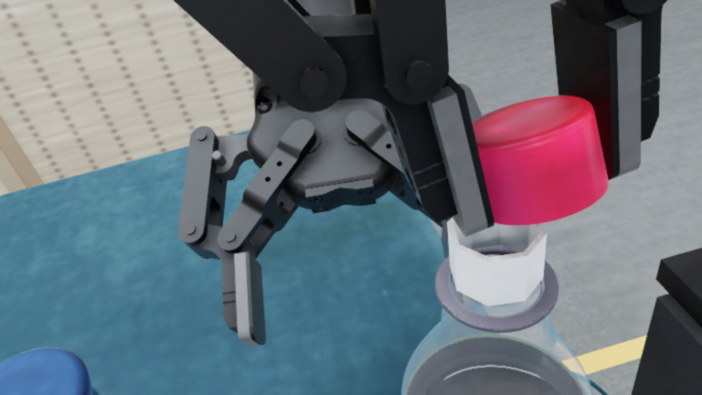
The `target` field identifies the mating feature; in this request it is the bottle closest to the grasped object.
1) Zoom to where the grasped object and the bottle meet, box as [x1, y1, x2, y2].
[410, 50, 690, 330]
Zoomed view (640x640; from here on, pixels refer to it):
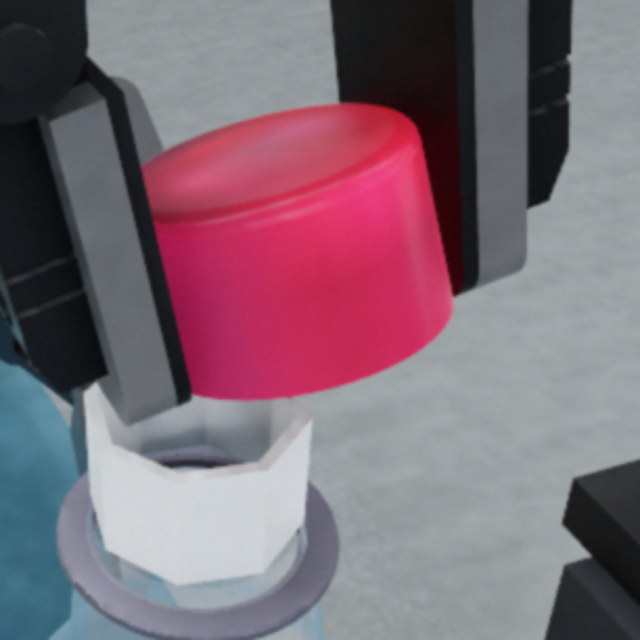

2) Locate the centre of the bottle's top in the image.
(194, 405)

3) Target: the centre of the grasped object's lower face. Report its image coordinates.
(296, 327)

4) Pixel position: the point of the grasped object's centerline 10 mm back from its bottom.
(274, 239)

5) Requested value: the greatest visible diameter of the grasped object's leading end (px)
305

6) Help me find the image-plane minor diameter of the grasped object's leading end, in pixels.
123

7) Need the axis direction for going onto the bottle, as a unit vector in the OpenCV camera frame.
[0.15, 0.78, 0.60]

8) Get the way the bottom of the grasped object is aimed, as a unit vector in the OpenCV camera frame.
[0.33, 0.88, 0.34]

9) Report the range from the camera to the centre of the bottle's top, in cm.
14.7 cm

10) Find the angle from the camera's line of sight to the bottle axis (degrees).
49

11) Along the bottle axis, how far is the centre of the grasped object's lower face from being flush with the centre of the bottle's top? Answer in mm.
11.2 mm

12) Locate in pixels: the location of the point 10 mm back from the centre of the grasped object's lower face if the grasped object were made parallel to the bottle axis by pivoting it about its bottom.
(302, 247)

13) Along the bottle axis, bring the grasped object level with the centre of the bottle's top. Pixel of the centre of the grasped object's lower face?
(291, 408)

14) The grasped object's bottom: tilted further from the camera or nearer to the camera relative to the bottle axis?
nearer

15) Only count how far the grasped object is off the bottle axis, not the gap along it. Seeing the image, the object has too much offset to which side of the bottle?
The right

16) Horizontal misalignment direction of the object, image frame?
right
